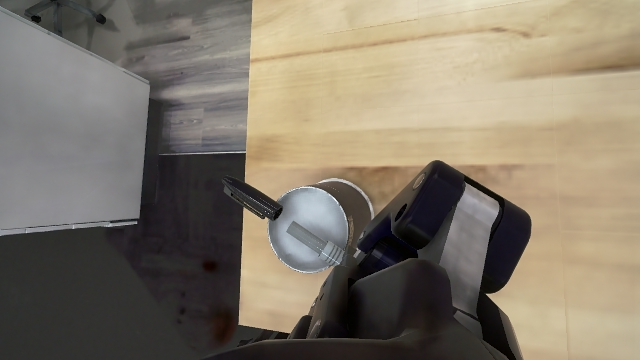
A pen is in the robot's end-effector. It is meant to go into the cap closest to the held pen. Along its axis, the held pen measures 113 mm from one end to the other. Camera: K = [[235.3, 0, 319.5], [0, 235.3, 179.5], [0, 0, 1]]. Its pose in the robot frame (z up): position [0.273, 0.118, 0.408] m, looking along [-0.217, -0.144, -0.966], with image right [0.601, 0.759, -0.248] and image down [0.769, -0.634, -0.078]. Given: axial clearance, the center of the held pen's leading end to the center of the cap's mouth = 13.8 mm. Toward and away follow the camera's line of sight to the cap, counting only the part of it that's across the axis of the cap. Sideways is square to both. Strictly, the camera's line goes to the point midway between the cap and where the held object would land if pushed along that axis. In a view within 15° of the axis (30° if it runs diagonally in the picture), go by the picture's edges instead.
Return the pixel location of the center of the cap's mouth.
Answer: (277, 213)
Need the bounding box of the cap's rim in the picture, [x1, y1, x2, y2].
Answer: [273, 207, 282, 219]
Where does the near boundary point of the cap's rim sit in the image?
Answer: (275, 212)
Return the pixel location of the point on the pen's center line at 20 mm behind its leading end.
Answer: (315, 243)
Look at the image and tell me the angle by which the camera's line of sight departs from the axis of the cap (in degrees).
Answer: 72
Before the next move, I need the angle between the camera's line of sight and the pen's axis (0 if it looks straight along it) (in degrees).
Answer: 85
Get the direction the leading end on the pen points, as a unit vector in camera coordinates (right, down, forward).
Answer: [-0.84, -0.54, 0.09]
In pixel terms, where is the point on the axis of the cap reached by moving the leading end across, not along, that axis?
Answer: (293, 224)
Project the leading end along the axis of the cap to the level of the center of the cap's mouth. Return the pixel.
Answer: (273, 215)
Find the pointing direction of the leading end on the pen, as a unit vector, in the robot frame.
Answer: [-0.94, -0.31, 0.17]
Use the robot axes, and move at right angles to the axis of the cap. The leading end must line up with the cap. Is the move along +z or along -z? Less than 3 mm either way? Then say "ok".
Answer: -z
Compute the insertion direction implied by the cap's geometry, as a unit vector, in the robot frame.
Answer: [-0.93, -0.36, 0.01]
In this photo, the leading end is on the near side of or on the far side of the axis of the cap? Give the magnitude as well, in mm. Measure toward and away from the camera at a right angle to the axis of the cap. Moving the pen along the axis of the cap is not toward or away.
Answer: Hard to tell from this view: probably between 13.0 mm to the near side and 3.0 mm to the near side. I'd look again from closer, or from another side.
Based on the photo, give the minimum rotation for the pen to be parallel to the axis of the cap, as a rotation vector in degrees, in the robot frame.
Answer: [3, -8, 3]
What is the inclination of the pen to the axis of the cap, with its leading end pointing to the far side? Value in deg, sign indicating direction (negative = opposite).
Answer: -10
